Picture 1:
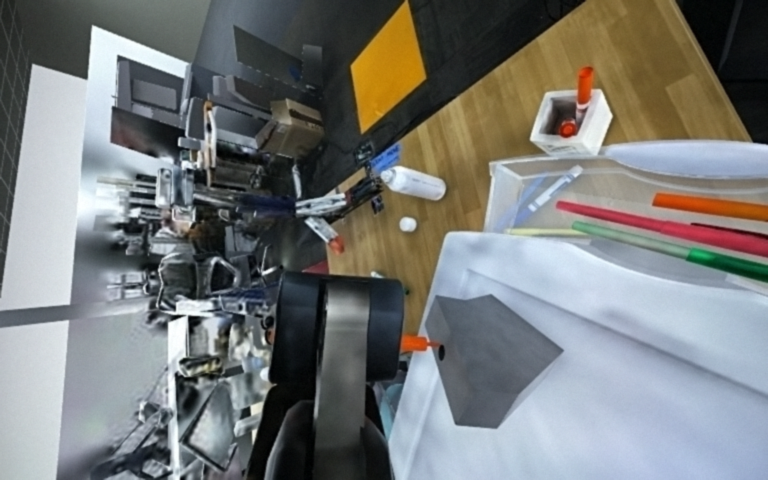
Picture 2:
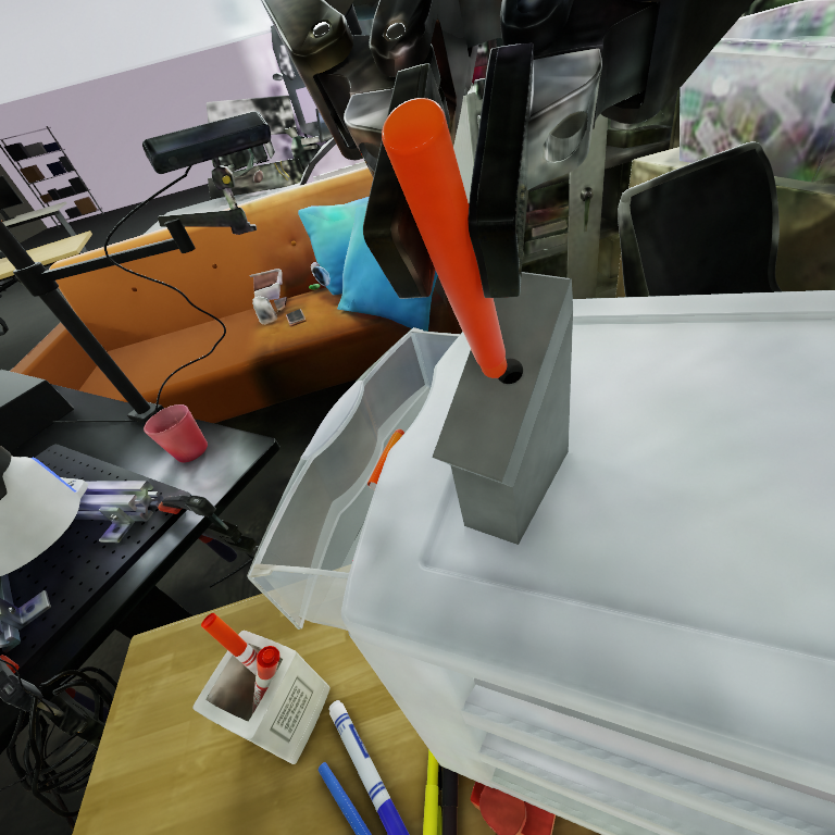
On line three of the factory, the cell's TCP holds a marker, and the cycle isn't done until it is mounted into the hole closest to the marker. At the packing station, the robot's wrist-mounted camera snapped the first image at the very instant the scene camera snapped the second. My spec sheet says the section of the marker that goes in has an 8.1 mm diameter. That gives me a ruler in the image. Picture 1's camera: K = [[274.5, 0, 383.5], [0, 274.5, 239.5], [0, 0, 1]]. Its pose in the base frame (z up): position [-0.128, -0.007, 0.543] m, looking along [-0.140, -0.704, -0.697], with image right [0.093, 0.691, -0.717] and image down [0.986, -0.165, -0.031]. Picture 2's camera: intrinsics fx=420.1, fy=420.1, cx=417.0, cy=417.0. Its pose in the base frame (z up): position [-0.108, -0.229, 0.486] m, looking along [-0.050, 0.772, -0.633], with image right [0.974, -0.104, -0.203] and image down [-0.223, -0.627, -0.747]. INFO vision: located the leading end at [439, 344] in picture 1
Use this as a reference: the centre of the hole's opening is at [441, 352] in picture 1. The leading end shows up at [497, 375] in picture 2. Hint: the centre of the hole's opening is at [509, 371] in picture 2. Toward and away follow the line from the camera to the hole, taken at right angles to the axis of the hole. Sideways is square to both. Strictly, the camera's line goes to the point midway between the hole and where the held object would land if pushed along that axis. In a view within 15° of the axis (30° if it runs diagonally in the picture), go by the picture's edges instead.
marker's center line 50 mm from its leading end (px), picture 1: [358, 340]
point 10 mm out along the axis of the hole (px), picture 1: [426, 350]
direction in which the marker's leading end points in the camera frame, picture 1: [0.98, 0.12, 0.17]
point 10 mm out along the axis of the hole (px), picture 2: [504, 361]
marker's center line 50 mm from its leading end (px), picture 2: [473, 305]
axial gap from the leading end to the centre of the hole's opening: 1.2 mm
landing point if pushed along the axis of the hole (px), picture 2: [498, 376]
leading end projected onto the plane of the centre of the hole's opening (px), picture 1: [441, 345]
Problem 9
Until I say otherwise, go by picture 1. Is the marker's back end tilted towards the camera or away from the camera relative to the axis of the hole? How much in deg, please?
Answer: away, 1.5°
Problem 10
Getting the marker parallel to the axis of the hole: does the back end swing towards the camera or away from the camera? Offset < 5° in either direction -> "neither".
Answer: neither
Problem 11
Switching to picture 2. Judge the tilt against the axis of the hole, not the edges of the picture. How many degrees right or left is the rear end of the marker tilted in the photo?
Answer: 4.1° right.
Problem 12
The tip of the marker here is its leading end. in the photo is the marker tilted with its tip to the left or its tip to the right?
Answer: left
